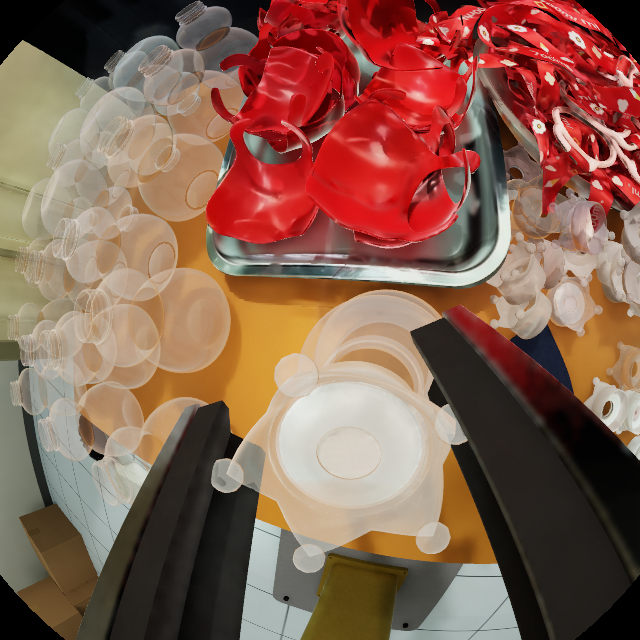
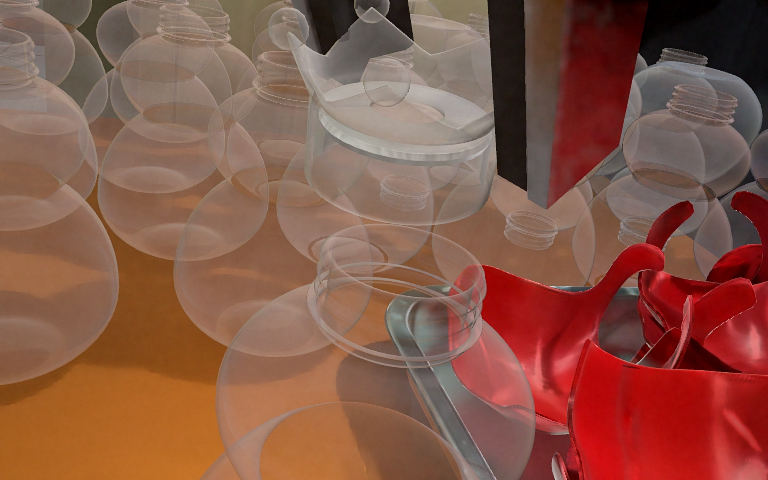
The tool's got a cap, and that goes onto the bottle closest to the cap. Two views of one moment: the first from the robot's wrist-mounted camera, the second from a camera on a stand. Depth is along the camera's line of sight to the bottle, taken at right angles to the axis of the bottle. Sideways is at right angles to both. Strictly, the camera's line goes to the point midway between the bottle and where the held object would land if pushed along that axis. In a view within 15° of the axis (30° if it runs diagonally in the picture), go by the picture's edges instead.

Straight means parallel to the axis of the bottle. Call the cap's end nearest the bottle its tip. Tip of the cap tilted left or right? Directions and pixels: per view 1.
Left

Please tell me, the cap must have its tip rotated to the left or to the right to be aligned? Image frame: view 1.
To the right.

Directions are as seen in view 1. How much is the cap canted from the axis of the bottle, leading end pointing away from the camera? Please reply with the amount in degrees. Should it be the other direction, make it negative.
-2

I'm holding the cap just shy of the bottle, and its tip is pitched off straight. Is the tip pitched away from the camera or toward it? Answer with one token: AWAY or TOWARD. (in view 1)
TOWARD

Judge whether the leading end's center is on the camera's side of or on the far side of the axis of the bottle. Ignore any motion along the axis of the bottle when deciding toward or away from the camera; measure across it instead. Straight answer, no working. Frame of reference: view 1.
Far side
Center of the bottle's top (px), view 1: (366, 397)
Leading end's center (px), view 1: (353, 428)
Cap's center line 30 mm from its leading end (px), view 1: (341, 495)
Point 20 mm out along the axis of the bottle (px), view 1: (356, 414)
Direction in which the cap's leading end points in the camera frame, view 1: [0.18, -0.06, 0.98]
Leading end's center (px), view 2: (397, 176)
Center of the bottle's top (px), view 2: (403, 257)
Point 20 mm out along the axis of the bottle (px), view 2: (420, 173)
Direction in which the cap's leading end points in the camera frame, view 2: [-0.12, 0.83, 0.54]
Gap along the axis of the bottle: 18.7 mm
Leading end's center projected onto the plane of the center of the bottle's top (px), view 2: (382, 256)
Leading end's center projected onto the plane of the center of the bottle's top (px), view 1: (362, 409)

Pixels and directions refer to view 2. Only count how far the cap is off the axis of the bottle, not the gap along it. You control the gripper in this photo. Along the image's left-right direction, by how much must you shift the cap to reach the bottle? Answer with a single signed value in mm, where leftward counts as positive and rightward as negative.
-4.6 mm

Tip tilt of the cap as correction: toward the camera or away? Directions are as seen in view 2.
As correction, the tip should be tilted 8° toward the camera.
